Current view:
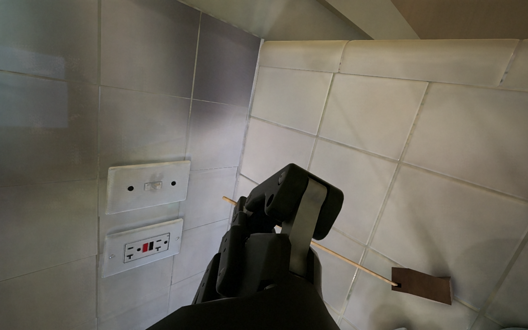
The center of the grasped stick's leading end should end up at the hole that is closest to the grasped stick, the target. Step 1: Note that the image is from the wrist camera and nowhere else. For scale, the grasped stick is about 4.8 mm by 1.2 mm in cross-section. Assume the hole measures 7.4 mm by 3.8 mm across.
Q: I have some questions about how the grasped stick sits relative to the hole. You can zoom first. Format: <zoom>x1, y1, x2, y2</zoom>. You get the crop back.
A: <zoom>330, 230, 430, 330</zoom>
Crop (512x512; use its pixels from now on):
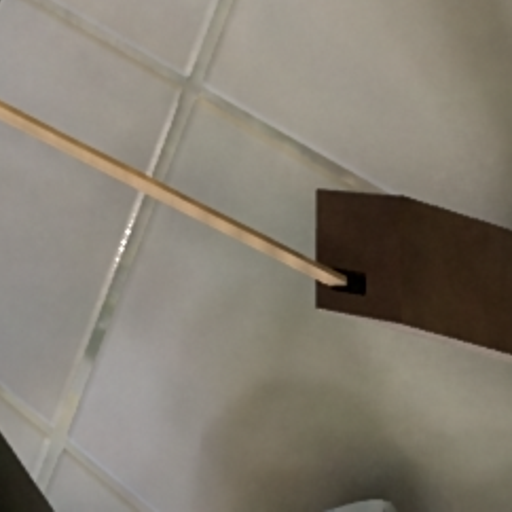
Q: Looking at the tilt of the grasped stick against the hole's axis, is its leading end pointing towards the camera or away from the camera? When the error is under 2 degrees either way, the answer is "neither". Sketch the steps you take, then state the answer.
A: If it were straight, the grasped stick would be seen about 41° from end-on
It's seen about 44° from end-on
Its rear end leans 44 - 41 = 3° away from the camera, so its leading end points towards the camera
Answer: towards
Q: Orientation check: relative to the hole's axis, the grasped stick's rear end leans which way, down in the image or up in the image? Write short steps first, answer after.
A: Leading end at [337, 281]
50 mm back along its center line: [116, 169]
If it were straight, that would be at [113, 217]
The difference has a component of 47.5 px up in the image
At about 6.22 px/mm, that's 47.5 / 6.22 = 7.6 mm
Its rear end leans asin(7.6 / 50) = 9° that way, so its leading end points down in the image
Answer: up
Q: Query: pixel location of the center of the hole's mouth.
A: [348, 281]
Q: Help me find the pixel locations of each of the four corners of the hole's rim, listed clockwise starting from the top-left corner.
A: [330, 267], [365, 272], [366, 295], [330, 290]
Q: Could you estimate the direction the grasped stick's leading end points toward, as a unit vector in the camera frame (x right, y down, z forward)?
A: [0.86, 0.48, 0.18]
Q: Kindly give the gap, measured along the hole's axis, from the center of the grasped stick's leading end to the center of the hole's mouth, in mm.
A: 2.5
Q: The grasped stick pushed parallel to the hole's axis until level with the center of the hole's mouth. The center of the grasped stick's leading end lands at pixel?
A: [348, 284]
